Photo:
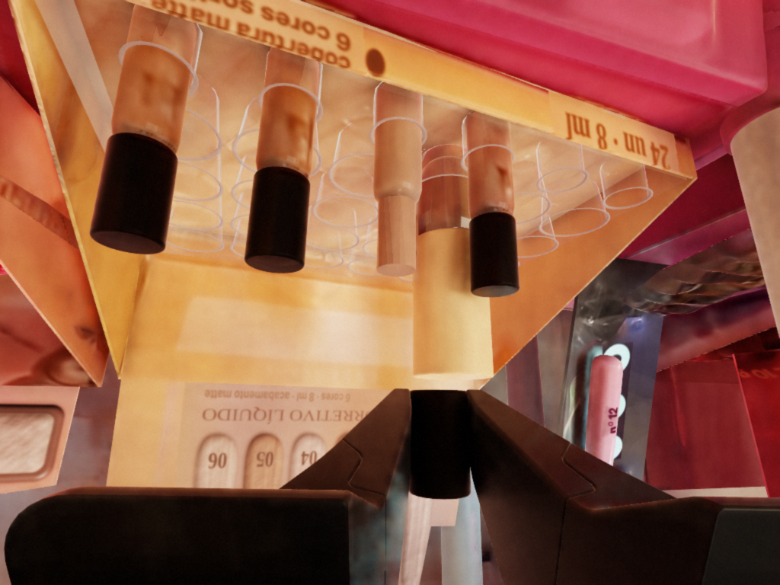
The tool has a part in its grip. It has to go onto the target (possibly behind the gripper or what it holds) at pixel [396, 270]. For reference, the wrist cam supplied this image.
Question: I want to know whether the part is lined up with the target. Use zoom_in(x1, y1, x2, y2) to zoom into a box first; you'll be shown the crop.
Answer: zoom_in(200, 175, 610, 585)
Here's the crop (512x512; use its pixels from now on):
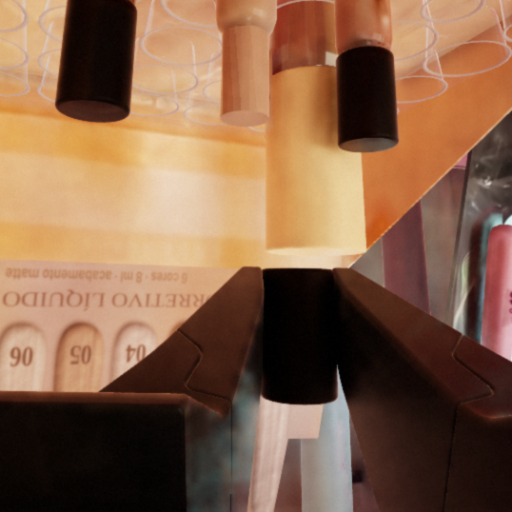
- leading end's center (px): x=297, y=269
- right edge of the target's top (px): x=269, y=118
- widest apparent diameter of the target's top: 49 px
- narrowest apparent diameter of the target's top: 16 px
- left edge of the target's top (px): x=219, y=119
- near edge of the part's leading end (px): x=299, y=267
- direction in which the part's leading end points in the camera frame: [0.01, -0.96, 0.27]
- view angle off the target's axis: 71°
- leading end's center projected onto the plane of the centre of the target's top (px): x=294, y=117
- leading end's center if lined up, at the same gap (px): x=243, y=268
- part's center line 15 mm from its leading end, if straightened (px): x=298, y=348

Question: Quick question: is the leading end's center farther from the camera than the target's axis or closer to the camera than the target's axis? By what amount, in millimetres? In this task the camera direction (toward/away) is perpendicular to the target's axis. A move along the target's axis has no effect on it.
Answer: 1.1 mm closer
